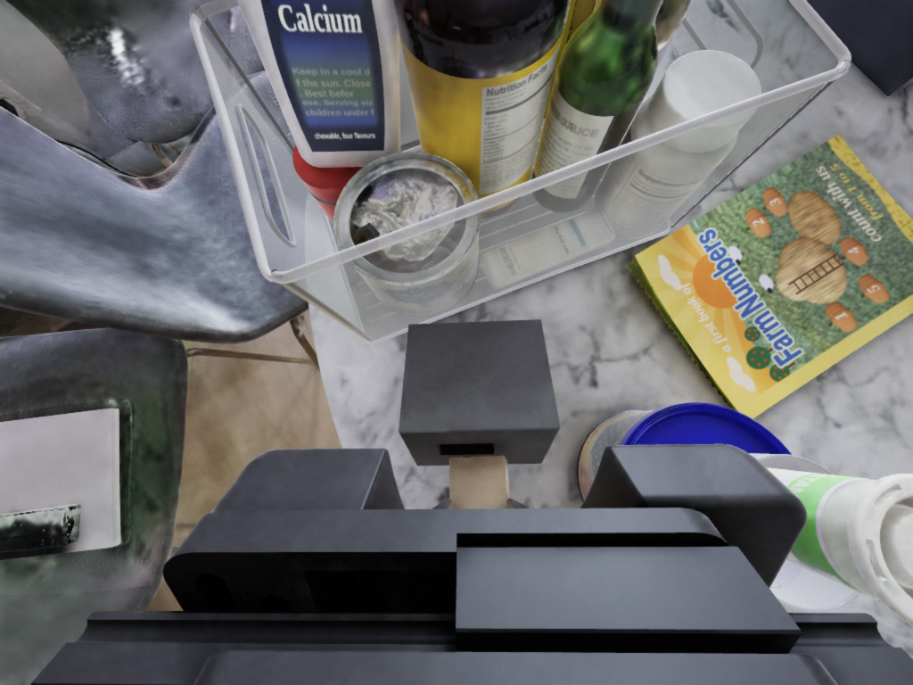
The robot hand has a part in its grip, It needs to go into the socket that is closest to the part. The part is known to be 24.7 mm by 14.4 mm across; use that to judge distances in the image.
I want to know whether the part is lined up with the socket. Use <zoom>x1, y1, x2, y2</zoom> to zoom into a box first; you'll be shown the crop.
<zoom>400, 390, 550, 540</zoom>
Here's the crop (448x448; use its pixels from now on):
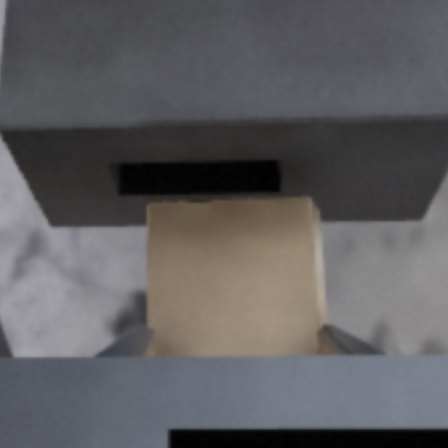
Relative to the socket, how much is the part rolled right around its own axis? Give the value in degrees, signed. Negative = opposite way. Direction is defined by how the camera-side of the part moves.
-9
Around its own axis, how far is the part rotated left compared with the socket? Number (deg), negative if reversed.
9
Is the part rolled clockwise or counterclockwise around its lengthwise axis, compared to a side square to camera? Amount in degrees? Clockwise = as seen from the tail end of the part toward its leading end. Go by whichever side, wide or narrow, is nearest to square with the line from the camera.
9 deg counterclockwise
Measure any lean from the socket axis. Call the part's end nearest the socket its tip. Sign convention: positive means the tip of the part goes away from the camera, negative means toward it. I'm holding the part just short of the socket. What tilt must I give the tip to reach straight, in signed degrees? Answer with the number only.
8
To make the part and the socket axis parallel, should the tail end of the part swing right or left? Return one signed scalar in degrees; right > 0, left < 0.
0
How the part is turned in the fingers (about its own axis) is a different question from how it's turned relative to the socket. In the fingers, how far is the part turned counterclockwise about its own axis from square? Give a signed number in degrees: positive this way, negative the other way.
10
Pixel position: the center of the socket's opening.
(197, 178)
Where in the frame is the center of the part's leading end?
(235, 206)
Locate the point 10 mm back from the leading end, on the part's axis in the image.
(237, 275)
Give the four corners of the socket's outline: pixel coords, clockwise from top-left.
(107, 163), (284, 159), (280, 192), (117, 195)
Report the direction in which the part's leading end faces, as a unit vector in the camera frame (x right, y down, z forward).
[-0.01, -0.90, 0.44]
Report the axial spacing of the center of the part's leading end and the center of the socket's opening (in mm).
4.2
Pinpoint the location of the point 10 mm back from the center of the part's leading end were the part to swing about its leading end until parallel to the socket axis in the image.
(238, 274)
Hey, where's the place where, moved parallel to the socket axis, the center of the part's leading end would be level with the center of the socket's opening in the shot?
(234, 178)
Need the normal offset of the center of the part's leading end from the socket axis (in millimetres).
5.8
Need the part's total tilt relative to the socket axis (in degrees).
8
